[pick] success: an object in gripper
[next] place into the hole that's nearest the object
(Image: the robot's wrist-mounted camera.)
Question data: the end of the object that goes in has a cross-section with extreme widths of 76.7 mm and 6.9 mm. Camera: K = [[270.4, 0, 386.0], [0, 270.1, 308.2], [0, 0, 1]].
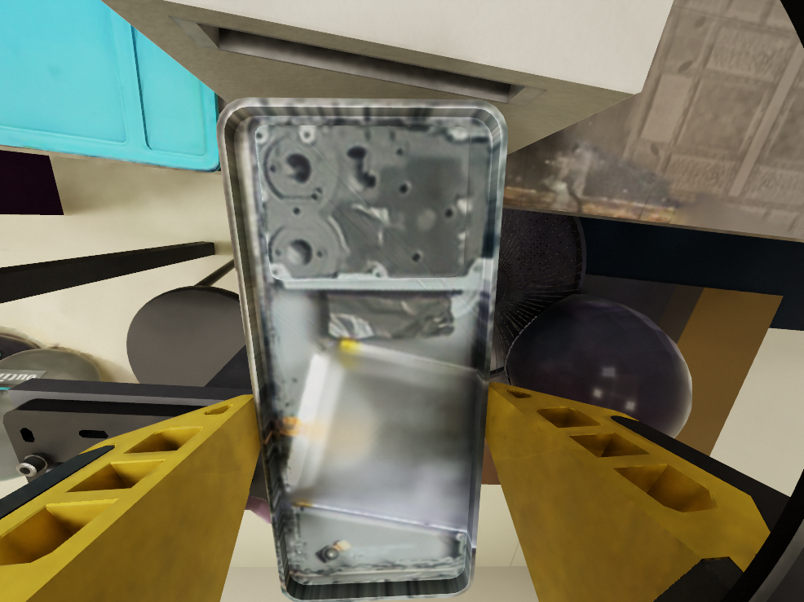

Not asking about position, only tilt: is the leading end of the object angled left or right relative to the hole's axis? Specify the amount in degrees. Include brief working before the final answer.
Leading end at (365, 105)
50 mm back along its center line: (370, 289)
If it were straight, that would be at (349, 285)
The difference has a component of 21.0 px right
At about 3.16 px/mm, that's 21.0 / 3.16 = 6.6 mm
Its back end leans asin(6.6 / 50) = 8° that way, so its leading end points left
Answer: left, 8°
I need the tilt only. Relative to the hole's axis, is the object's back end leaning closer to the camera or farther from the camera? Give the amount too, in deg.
closer, 6°
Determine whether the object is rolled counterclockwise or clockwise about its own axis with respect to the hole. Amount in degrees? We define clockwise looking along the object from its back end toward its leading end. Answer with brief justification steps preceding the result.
Across its leading end, its midline runs from (235, 103) to (490, 106)
Matched to the hole, that would run from (235, 102) to (489, 107)
So it's rolled about 0°
Answer: 0°
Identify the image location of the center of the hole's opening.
(370, 67)
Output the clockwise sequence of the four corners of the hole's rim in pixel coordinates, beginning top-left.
(196, 22), (525, 86), (506, 102), (219, 49)
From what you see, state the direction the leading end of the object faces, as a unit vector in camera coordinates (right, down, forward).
[-0.01, -0.97, -0.22]
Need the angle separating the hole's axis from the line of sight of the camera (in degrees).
67°
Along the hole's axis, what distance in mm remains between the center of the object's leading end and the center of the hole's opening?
8.4 mm
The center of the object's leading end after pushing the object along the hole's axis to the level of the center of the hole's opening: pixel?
(369, 67)
